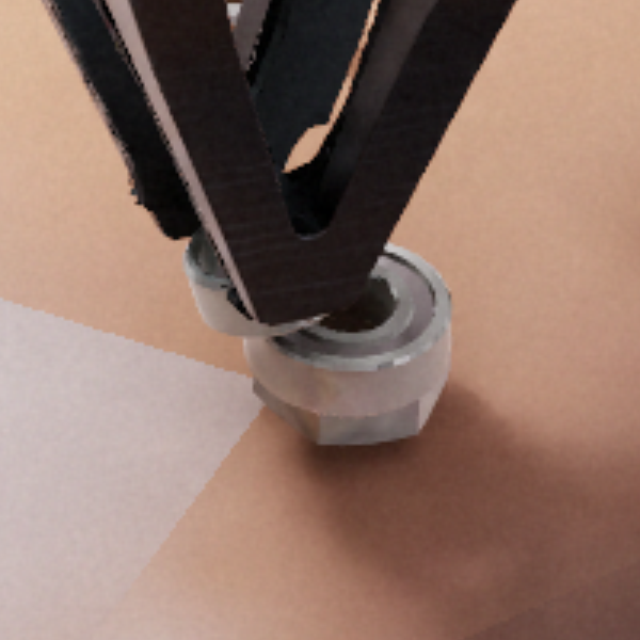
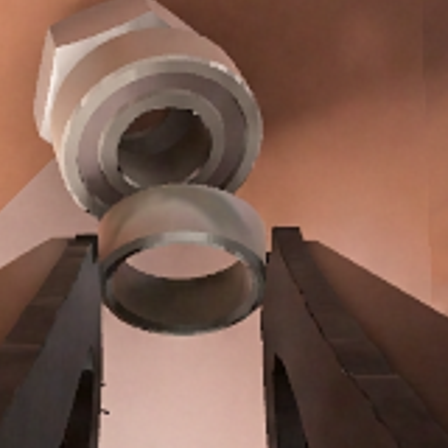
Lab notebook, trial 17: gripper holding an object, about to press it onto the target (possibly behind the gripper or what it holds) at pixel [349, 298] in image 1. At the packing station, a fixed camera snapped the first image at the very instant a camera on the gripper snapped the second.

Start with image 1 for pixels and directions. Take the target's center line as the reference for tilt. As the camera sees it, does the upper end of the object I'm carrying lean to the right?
No
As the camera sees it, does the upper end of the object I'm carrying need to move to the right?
Yes
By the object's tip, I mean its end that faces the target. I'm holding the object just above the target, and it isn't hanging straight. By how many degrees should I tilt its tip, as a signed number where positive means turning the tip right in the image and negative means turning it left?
-18.2°
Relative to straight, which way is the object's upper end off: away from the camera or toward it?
Its upper end is off away from the camera.
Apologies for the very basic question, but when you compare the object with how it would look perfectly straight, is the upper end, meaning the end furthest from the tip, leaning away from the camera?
Yes
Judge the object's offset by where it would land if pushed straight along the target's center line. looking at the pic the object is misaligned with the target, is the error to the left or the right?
to the left
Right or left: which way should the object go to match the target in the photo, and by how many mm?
Right, 6.9 mm
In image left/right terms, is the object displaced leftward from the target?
Yes
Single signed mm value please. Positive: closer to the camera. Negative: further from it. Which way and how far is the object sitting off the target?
4.2
